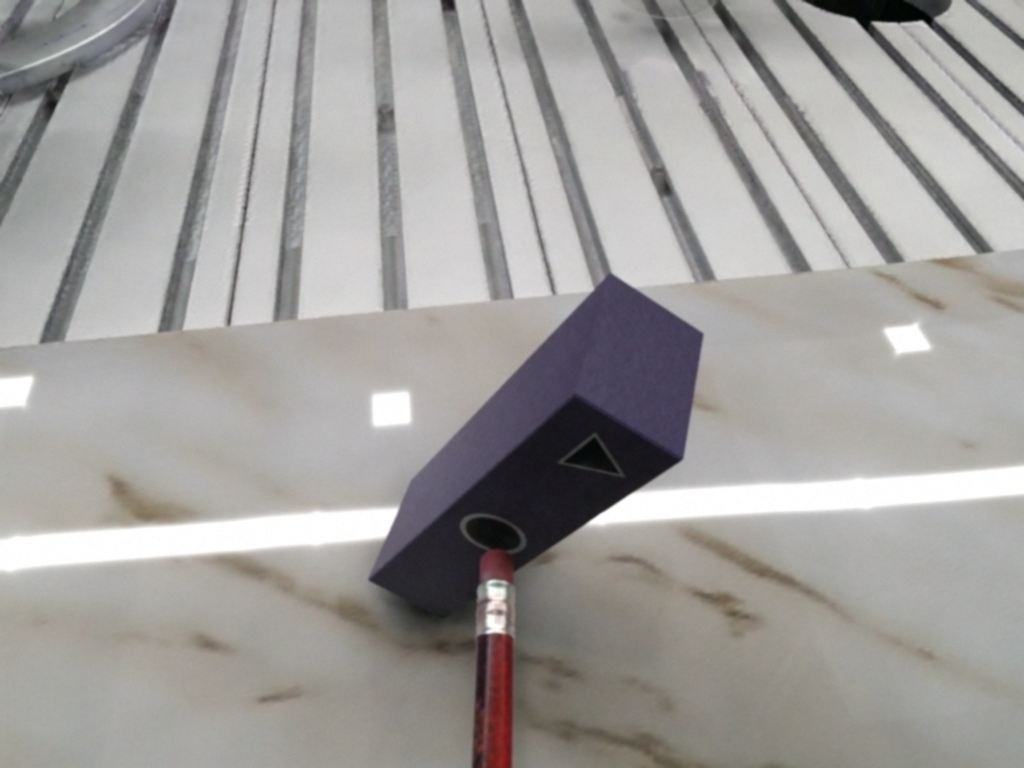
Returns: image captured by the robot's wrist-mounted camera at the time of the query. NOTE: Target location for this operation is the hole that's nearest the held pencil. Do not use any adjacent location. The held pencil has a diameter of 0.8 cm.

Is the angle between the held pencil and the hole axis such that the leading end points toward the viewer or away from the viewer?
Away

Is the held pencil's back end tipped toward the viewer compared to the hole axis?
Yes

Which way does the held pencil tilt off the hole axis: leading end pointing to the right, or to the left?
Left

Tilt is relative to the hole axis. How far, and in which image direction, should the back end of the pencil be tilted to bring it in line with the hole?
14.5° to the left

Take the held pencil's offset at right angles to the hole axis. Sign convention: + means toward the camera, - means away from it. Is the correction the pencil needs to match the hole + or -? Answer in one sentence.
The correction is +.

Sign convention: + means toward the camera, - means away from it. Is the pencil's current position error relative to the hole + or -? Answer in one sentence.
The error is -.
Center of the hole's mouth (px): [493, 534]
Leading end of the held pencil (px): [497, 556]
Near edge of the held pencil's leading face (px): [499, 547]
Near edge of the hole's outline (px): [497, 519]
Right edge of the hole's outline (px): [520, 543]
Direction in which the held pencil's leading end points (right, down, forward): [0.01, -0.74, 0.67]
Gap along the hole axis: 3.8 mm
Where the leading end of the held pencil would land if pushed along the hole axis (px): [502, 541]
